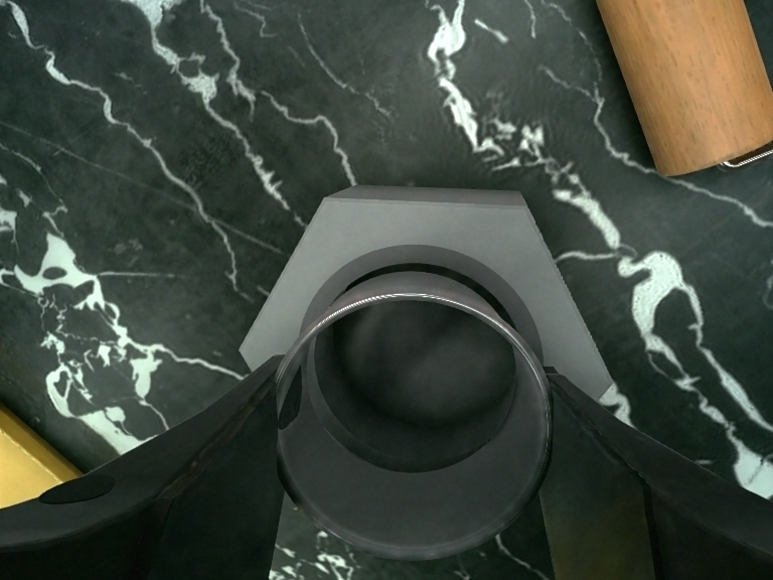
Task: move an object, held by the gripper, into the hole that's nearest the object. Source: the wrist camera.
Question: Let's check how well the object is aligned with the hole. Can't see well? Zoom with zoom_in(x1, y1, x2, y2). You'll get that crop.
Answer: zoom_in(190, 200, 550, 560)
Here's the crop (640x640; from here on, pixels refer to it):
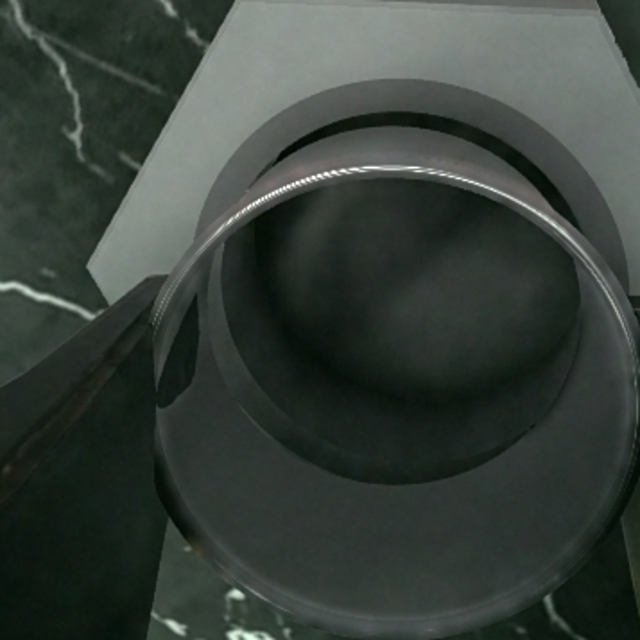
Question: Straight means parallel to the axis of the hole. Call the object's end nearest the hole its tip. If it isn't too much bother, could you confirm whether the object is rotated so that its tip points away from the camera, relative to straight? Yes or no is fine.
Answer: Yes
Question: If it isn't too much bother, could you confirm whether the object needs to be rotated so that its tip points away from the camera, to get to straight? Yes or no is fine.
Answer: No
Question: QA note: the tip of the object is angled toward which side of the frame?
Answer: Left
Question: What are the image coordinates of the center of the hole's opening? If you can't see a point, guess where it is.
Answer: [402, 295]
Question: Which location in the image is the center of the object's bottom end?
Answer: [392, 313]
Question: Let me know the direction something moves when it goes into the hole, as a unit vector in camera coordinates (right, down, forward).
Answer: [0.17, -0.26, 0.95]
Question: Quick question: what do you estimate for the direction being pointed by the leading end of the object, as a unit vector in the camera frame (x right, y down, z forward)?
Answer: [0.05, -0.19, 0.98]
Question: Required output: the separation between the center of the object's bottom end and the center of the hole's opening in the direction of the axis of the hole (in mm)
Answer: 8 mm
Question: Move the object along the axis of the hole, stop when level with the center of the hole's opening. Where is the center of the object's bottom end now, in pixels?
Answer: [399, 293]
